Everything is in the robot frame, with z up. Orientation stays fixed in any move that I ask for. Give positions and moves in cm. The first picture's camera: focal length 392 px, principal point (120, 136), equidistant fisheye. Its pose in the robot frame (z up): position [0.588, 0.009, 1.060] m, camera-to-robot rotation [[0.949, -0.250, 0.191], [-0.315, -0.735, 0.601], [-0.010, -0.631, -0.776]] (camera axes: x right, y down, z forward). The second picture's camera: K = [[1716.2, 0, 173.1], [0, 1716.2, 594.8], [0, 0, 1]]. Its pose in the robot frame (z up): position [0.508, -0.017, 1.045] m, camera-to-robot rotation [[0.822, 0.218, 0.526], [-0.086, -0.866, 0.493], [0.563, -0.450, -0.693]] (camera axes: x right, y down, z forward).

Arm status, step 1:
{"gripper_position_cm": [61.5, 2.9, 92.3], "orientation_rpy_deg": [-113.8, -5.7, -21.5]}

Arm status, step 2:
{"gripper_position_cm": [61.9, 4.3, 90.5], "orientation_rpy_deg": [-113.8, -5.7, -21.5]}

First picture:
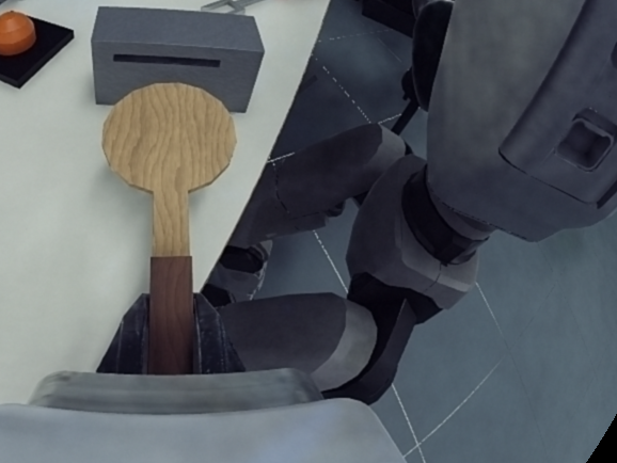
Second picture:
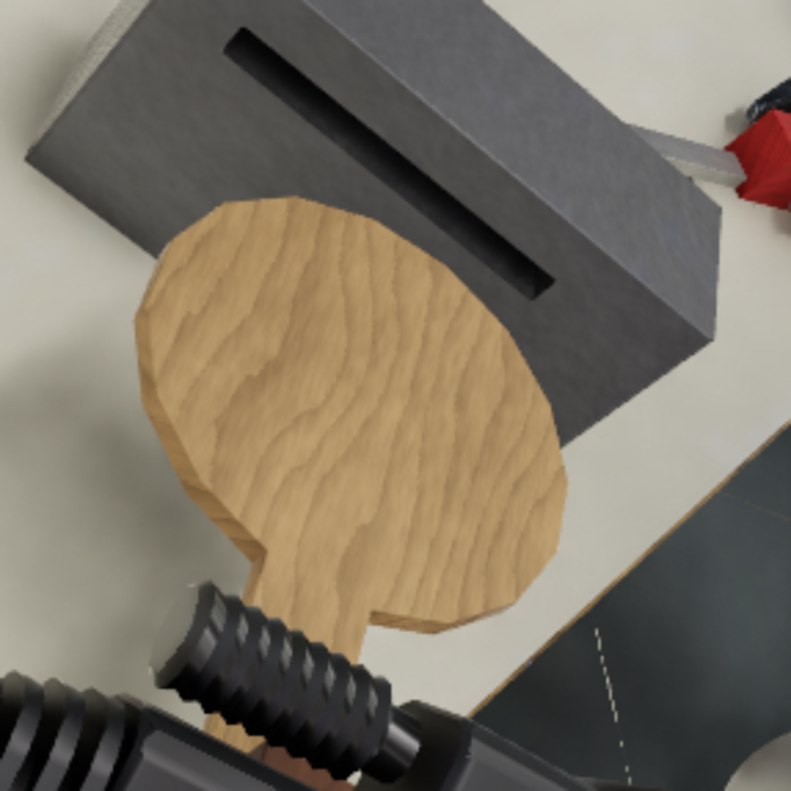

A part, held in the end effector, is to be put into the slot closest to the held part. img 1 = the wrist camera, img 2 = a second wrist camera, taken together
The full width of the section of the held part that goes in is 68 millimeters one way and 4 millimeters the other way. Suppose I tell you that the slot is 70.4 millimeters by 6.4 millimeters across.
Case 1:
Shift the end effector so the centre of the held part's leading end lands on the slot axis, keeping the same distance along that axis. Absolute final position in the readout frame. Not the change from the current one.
[62.0, 4.3, 89.3]
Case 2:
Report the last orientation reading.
[-113.8, -5.7, -21.5]
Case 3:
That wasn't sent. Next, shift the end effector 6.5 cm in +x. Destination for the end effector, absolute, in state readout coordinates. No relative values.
[68.4, 4.3, 90.5]
